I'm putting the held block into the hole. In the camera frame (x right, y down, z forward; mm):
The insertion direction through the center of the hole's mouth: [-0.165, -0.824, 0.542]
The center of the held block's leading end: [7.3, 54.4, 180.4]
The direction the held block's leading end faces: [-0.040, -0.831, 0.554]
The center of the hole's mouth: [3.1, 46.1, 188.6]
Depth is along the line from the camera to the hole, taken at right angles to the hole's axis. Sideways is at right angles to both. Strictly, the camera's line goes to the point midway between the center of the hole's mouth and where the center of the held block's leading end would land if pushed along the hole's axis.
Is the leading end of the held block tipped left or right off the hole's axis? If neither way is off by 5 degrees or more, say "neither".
Right
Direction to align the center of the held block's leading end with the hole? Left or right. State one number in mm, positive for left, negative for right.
2
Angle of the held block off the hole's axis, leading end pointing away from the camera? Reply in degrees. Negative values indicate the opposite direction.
1
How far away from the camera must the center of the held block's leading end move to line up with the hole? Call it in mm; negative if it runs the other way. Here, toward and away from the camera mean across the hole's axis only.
2
